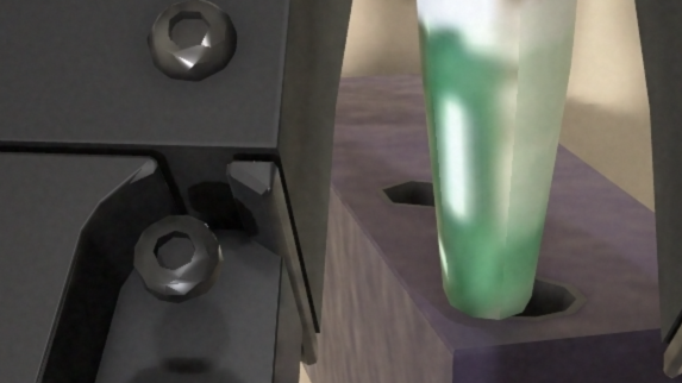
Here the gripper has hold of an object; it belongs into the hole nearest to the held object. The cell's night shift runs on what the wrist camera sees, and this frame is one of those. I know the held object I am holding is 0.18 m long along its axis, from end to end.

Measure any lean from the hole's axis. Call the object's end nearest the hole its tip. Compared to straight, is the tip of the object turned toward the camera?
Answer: No

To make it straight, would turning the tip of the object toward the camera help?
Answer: Yes

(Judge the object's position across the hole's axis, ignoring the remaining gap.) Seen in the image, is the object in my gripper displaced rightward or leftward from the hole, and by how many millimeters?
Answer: Leftward, 3 mm

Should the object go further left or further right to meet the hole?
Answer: right

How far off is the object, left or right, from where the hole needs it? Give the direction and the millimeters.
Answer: 3 mm left

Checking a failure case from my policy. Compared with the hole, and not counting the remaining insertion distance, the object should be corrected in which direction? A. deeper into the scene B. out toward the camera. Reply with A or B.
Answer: A

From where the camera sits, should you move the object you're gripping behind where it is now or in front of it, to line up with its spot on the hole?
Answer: Behind
